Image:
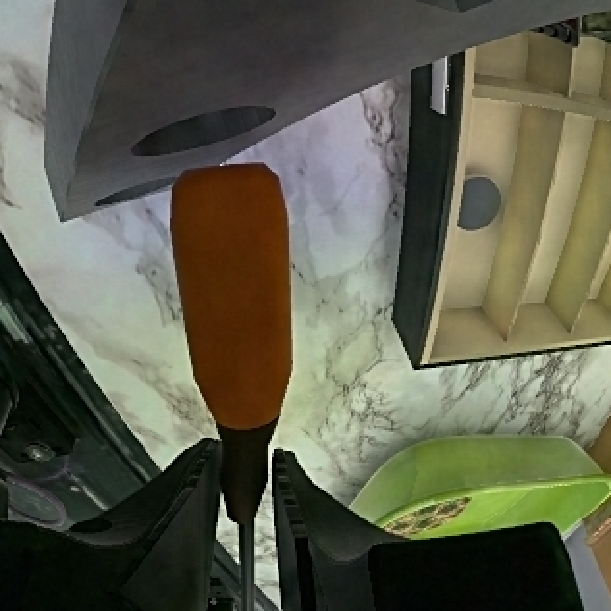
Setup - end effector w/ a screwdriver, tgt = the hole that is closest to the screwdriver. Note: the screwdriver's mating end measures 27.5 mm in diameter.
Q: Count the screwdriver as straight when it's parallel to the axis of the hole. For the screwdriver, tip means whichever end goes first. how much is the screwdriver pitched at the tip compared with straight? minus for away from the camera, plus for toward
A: +7.8°
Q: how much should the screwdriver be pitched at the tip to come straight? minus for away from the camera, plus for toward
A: -7.8°
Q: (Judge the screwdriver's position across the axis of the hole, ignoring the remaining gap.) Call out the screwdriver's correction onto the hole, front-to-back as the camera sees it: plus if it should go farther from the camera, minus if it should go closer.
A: -8 mm
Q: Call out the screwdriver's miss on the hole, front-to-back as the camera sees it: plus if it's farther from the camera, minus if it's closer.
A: +8 mm
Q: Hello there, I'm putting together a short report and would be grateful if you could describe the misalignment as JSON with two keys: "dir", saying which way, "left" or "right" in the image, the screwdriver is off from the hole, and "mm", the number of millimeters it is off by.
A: {"dir": "right", "mm": 3}
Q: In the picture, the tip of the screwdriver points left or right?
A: right
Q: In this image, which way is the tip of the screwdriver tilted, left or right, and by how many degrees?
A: Right, 12.4 degrees
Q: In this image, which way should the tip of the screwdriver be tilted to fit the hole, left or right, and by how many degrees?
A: Left, 12.4 degrees
